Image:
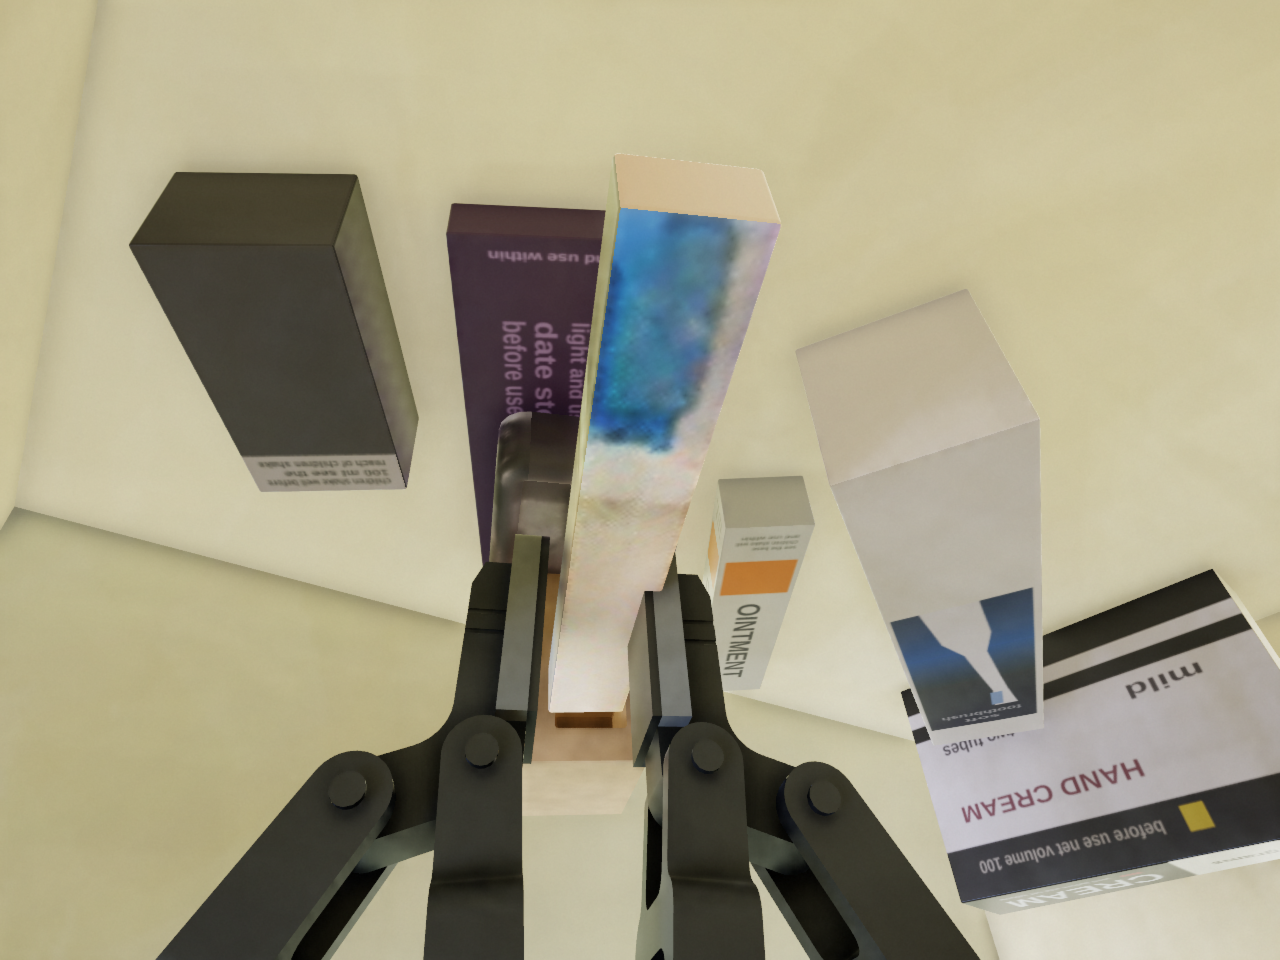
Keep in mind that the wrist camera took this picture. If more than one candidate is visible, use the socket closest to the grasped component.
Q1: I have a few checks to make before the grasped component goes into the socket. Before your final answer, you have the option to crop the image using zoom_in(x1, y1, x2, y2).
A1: zoom_in(440, 540, 730, 830)
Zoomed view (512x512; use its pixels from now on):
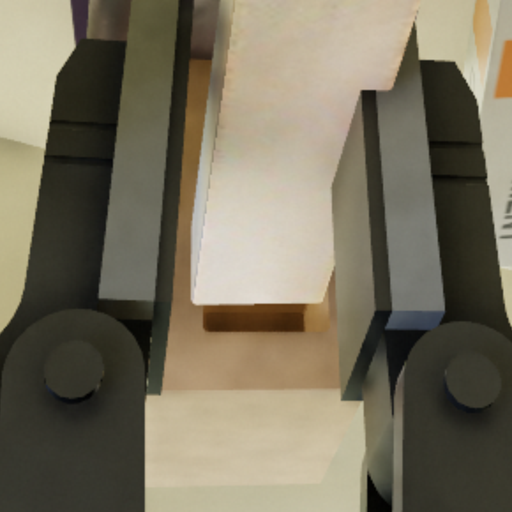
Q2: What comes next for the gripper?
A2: Shift the grasped component 2.4 mm to the right and 4.0 mm away from the viewer. Then push it straight in.
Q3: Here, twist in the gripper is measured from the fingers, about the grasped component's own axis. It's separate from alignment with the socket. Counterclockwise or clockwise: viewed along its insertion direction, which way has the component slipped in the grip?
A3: It has slipped counterclockwise in the grip.
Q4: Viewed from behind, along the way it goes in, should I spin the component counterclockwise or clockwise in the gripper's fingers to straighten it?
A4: clockwise
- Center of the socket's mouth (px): (266, 289)
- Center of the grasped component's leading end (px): (256, 264)
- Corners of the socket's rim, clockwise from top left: (203, 249), (325, 250), (330, 331), (203, 332)
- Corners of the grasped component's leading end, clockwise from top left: (191, 224), (317, 223), (323, 305), (191, 306)
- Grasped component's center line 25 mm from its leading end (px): (275, 178)
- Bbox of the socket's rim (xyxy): [203, 249, 330, 332]
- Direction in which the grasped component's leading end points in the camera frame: [-0.15, 0.64, 0.76]
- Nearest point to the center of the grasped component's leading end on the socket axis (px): (279, 242)
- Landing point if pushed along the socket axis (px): (244, 310)
